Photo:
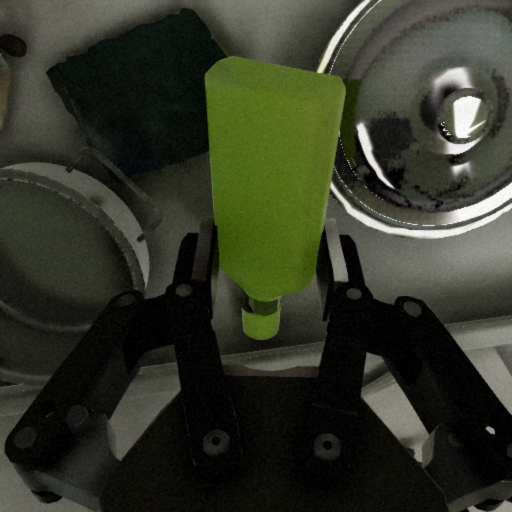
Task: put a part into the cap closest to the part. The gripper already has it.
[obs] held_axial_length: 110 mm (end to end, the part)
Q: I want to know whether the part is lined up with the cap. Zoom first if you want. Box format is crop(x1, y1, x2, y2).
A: crop(190, 200, 350, 360)
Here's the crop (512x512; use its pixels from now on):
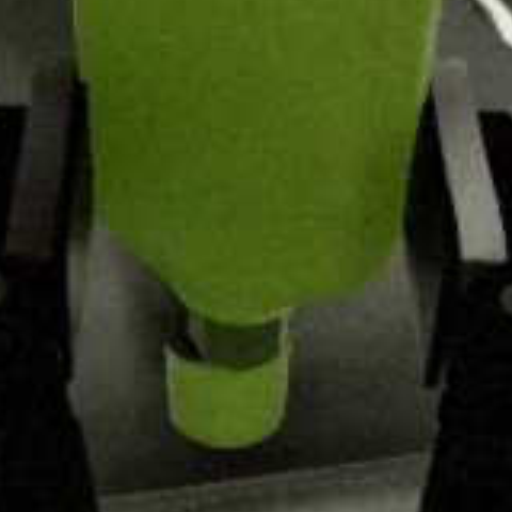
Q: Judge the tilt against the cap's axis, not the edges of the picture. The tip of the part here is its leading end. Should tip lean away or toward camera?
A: toward
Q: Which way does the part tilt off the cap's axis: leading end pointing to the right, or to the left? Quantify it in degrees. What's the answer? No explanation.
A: 1° left
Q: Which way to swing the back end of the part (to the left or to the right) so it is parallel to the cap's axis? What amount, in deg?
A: 1° left
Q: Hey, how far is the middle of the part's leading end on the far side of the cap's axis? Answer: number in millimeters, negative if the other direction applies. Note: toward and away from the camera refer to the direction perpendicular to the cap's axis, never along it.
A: -5.5
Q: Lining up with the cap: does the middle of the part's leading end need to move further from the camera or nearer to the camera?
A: further
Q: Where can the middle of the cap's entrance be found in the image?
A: [228, 327]
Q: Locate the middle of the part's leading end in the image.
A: [238, 330]
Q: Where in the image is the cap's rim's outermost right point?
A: [282, 328]
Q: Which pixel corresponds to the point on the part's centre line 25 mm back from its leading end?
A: [243, 217]
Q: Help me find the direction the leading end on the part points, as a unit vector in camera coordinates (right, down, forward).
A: [-0.01, 0.68, 0.73]
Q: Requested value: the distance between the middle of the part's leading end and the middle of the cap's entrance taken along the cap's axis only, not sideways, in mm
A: 4.3
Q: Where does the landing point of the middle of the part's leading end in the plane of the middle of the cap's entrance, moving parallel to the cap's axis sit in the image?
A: [238, 352]
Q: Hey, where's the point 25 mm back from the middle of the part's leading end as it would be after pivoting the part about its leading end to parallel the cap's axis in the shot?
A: [240, 192]
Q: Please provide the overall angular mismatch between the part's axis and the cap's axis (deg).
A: 11
